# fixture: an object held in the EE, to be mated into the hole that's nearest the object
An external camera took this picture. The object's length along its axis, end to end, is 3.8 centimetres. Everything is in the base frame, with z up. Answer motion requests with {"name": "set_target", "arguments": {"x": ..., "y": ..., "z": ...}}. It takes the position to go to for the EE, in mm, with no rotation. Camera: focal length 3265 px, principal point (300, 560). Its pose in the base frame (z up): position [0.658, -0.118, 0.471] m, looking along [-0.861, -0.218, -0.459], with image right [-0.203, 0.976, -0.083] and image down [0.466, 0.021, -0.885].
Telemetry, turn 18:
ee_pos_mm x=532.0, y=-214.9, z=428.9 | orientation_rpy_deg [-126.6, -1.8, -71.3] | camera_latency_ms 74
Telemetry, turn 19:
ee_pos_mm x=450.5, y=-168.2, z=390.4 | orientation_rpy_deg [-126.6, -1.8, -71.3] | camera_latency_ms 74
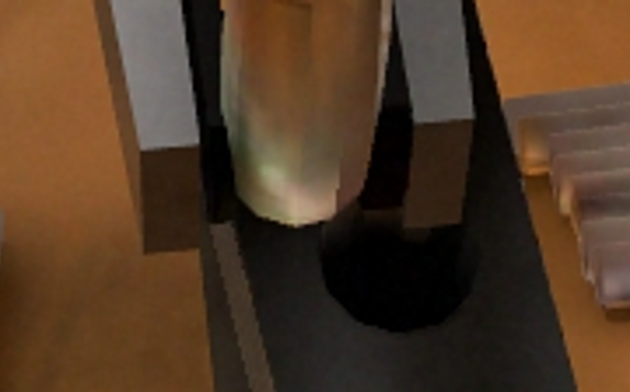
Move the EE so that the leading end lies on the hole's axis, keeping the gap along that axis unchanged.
{"name": "set_target", "arguments": {"x": 449.4, "y": -160.0, "z": 388.5}}
